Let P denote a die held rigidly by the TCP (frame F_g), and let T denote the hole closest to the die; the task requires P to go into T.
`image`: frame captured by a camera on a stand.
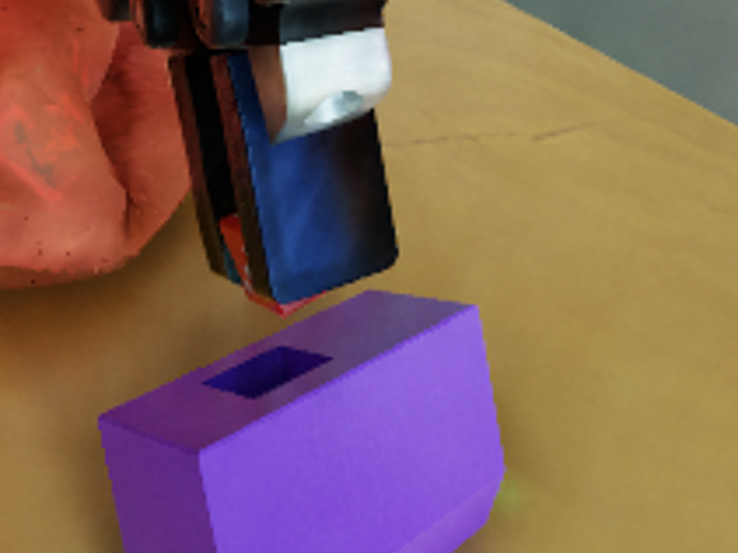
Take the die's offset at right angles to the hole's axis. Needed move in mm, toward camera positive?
-4.9 mm

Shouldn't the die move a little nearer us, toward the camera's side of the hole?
No

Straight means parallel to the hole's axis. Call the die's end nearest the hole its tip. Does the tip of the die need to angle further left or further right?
Further left

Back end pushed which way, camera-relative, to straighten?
Away from the camera.

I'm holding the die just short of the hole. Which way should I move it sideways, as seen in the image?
Left.

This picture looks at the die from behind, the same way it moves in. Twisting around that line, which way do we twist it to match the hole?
Counterclockwise.

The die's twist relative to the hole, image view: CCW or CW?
CW

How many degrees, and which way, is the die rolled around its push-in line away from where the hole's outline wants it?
13° clockwise.
